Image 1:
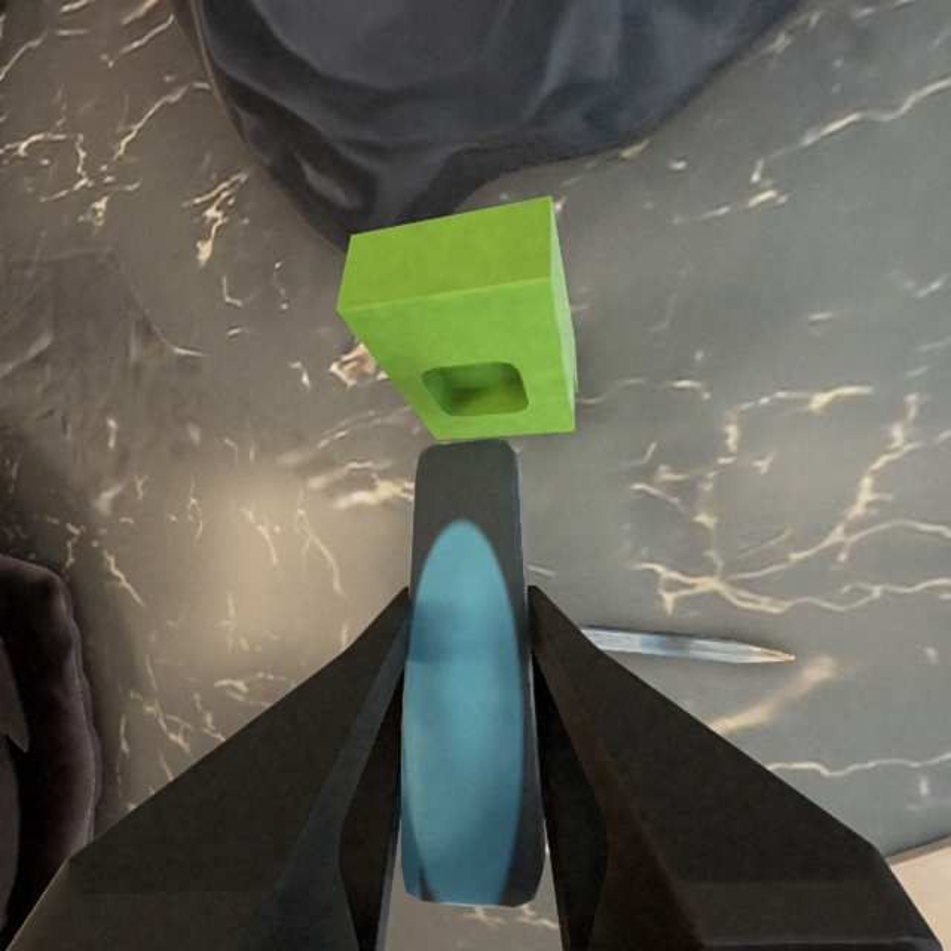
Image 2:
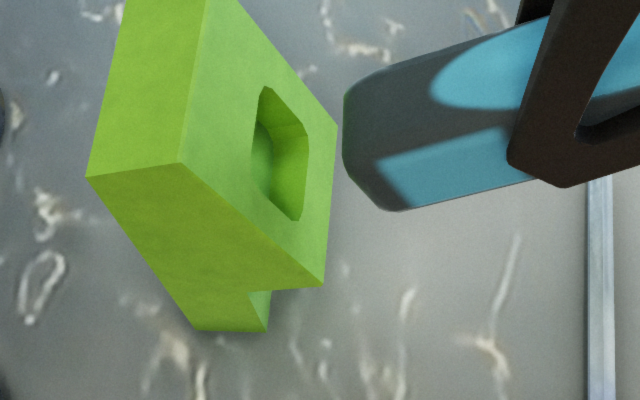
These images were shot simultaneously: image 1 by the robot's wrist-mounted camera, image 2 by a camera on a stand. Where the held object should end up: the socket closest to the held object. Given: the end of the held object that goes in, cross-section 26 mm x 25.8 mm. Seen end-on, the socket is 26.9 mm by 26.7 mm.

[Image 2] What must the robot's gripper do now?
Swing the held object's back end 7° toward the bottom of the picture, pivoting on its leading end. Twist it 4° anticlockwise, as seen from its back end. Shift the held object 2.0 mm toward the top of the picture and 1.3 mm toward the viewer. Then push it straight in.

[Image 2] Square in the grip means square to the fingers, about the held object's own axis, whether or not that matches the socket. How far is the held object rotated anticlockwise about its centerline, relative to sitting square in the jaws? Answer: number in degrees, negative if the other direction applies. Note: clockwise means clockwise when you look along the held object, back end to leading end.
12
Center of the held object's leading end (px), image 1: (471, 456)
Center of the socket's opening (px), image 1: (477, 392)
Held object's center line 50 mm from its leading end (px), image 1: (472, 653)
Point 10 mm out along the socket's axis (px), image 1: (474, 423)
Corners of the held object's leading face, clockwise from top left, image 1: (419, 441), (508, 431), (518, 470), (441, 478)
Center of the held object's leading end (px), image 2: (358, 151)
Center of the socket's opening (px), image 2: (281, 154)
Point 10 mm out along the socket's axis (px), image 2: (320, 148)
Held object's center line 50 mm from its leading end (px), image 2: (577, 90)
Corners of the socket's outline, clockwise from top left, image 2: (261, 76), (311, 133), (300, 229), (247, 179)
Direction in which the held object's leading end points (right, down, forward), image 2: [-0.87, 0.23, 0.43]
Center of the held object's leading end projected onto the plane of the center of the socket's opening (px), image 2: (285, 162)
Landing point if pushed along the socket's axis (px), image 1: (475, 396)
